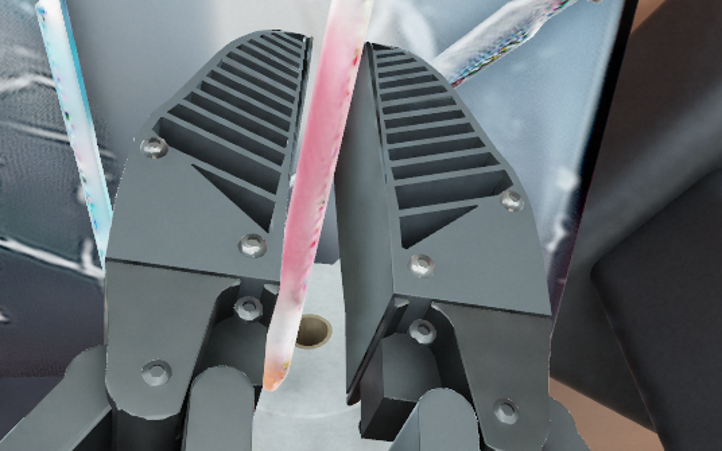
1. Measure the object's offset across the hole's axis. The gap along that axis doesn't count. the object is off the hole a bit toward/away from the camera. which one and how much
toward, 20.0 mm
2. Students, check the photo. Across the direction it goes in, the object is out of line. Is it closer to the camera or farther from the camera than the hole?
Closer
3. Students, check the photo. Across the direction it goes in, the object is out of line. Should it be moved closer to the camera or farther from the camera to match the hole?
Farther
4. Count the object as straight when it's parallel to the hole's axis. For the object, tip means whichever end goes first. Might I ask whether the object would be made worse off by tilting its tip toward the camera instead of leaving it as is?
Yes
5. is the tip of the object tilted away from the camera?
no
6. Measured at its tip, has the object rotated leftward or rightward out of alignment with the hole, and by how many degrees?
Leftward, 12°
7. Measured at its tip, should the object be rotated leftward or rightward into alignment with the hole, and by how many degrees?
Rightward, 12°
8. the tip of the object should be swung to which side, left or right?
right
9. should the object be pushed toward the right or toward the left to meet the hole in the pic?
toward the right
